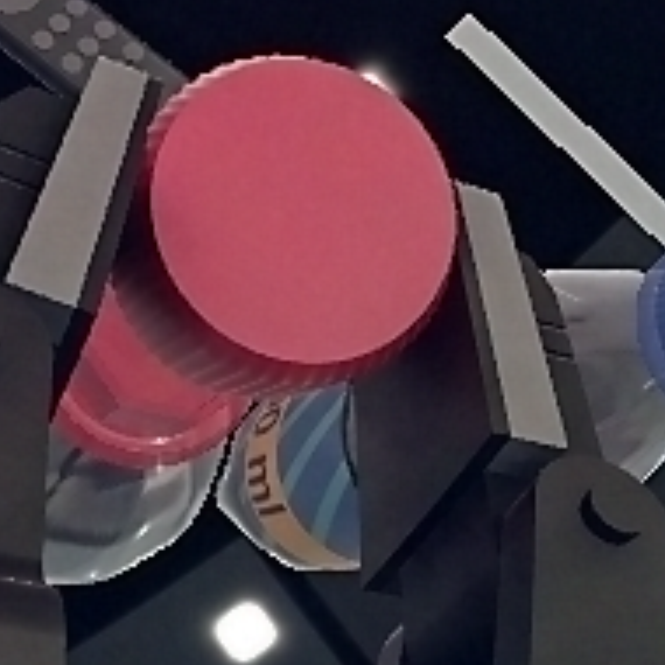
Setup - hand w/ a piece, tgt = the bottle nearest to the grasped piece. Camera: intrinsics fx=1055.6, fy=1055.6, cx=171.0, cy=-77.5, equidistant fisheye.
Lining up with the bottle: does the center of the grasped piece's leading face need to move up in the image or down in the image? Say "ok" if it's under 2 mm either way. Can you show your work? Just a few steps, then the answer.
Leading end at (259, 248), bottle at (176, 321)
Gap along the axis ≈ 26.3 mm
Pushed straight on, it lands at (188, 314)
Its miss has a component of 7.6 px up in the image
Scale that way ≈ 7.94 px/mm
Offset = 7.6 / 7.94 = 1.0 mm
So: ok
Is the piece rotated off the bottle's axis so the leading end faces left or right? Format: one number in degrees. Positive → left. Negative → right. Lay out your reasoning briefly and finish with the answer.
Leading end at (259, 248)
10 mm back along its center line: (288, 222)
If it were straight, that would be at (294, 213)
The difference has a component of 6.3 px left
At about 10.49 px/mm, that's 6.3 / 10.49 = 0.6 mm
Its back end leans asin(0.6 / 10) = 3° that way, so its leading end points right
So: -3
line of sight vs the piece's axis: 20°
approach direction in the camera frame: [-0.25, 0.57, 0.78]
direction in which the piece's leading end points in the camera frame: [-0.19, 0.50, 0.84]
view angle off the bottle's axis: 21°
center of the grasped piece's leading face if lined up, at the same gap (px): (245, 256)
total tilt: 6°
